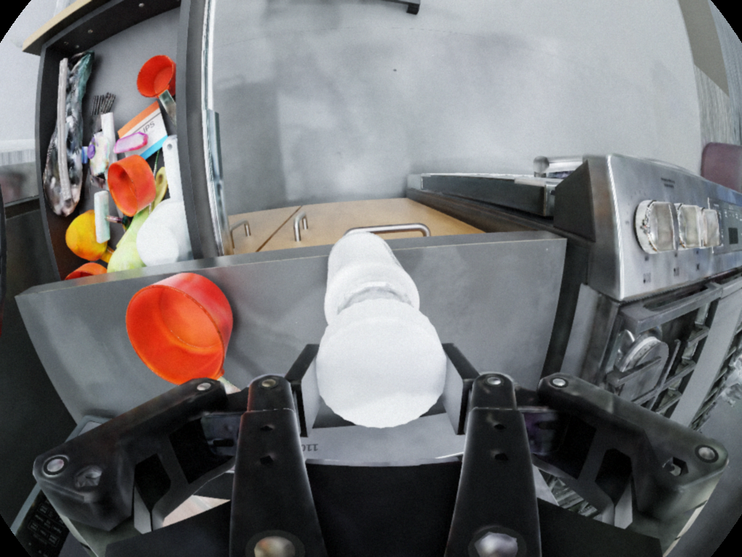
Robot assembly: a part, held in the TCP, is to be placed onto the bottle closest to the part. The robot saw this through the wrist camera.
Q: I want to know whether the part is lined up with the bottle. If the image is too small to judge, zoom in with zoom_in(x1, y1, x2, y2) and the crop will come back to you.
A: zoom_in(280, 250, 450, 420)
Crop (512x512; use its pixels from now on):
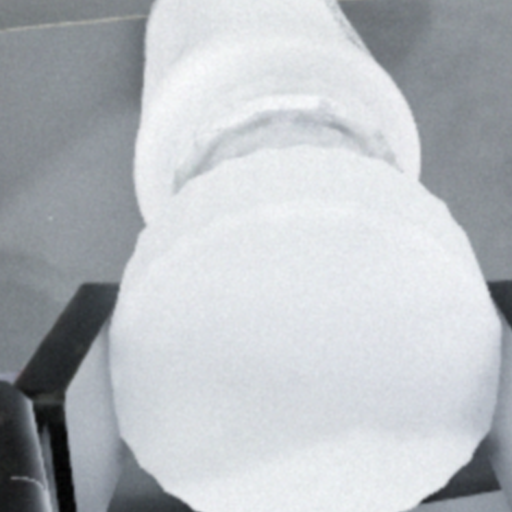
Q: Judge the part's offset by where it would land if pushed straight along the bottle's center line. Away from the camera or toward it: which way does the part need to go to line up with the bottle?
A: toward
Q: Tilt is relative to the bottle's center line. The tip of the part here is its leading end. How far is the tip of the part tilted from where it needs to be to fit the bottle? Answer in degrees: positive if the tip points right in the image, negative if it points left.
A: +5°
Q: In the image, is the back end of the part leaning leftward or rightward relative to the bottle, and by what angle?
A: Leftward, 5°
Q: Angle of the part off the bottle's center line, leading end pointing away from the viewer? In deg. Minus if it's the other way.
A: 7
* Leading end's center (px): (302, 316)
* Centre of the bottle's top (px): (289, 211)
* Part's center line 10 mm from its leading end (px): (304, 353)
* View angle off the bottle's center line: 29°
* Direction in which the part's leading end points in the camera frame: [0.00, -0.25, 0.97]
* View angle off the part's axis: 29°
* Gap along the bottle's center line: 28.0 mm
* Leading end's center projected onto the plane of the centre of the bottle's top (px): (279, 222)
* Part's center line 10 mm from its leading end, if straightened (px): (312, 359)
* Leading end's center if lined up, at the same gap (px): (314, 304)
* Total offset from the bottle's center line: 2.6 mm
